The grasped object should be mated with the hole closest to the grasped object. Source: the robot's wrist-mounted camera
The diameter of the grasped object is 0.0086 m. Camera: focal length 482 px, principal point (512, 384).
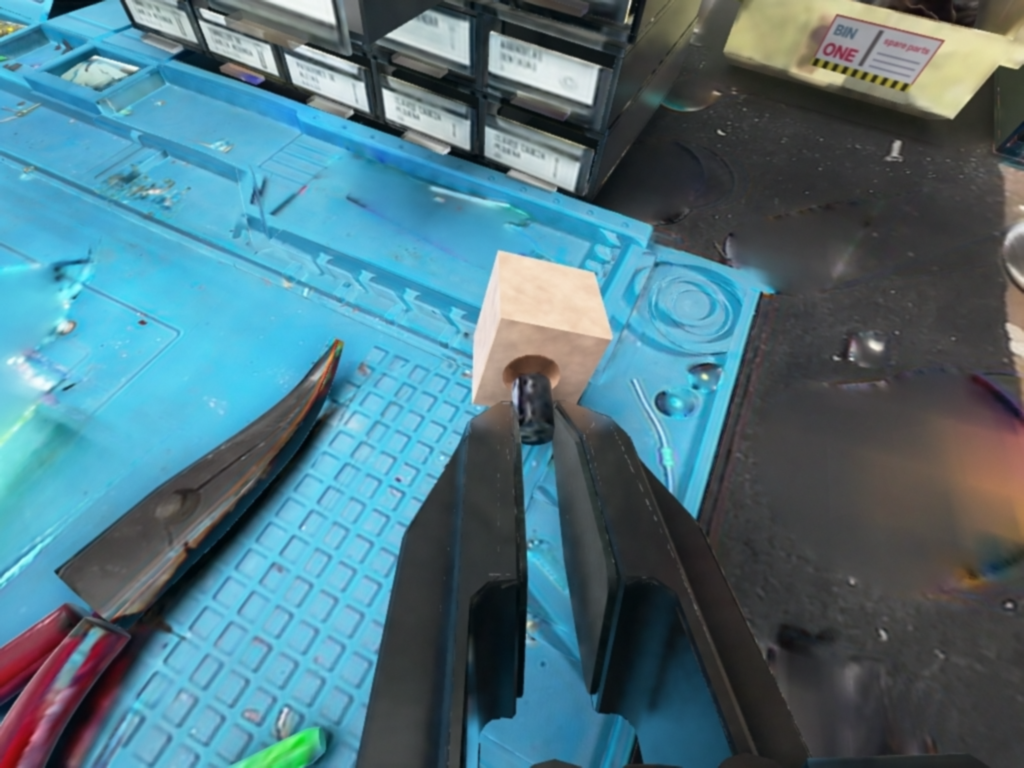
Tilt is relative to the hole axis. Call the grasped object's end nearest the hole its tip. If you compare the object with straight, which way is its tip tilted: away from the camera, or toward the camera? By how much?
Toward the camera, 5 degrees
